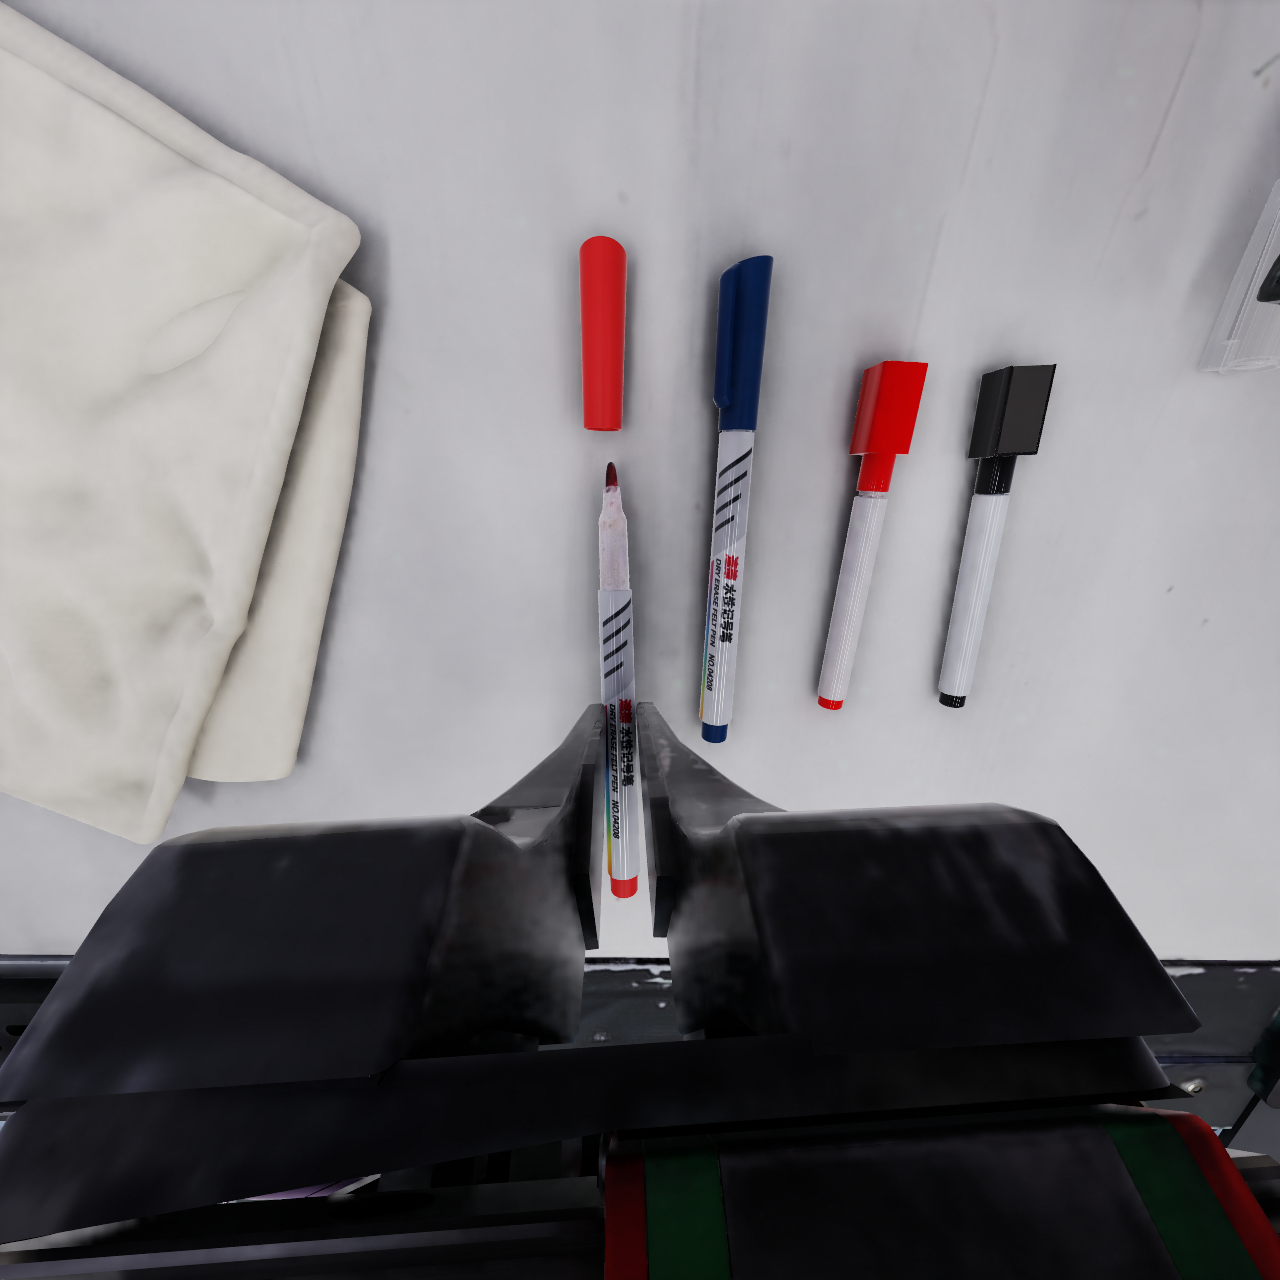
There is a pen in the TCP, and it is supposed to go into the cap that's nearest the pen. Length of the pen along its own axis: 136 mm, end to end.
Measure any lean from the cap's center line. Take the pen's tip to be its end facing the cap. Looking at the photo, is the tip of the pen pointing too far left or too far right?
It's pointing too far left.

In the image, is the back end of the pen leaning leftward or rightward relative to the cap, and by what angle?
Rightward, 2.2°

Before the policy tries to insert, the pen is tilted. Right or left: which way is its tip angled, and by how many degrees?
Left, 2.2 degrees

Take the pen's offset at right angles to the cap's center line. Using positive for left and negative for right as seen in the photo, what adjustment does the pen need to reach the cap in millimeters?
+2.3 mm

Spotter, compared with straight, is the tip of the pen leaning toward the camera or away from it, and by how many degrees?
Away from the camera, 10.0°
